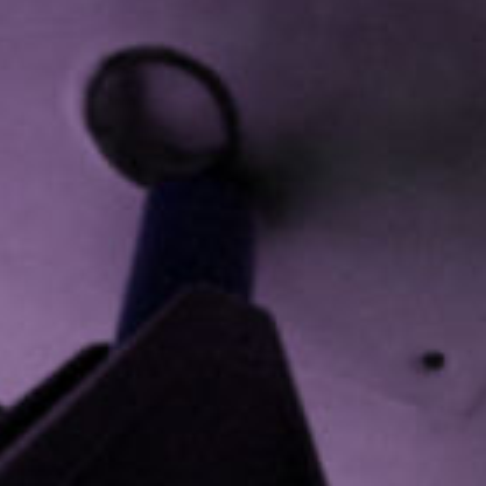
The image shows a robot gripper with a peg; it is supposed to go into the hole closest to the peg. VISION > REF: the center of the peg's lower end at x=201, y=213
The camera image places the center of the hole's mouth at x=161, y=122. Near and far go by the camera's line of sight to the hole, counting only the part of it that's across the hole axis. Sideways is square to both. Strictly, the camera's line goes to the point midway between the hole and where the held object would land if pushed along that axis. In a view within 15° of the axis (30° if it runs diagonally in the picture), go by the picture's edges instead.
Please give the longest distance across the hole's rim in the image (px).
128

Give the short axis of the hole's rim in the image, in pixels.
107

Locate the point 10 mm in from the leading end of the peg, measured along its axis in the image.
x=193, y=269

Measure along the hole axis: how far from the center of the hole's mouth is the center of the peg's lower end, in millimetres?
2.7 mm

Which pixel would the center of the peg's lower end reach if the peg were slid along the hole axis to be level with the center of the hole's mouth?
x=207, y=203

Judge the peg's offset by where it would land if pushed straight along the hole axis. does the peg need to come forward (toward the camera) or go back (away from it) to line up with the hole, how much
forward, 6.7 mm

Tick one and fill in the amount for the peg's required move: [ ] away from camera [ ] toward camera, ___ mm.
Toward camera, 6.7 mm

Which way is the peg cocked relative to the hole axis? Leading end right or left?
left

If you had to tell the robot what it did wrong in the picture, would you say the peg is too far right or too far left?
I'd say it's too far right.

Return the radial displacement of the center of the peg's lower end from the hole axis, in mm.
13.0
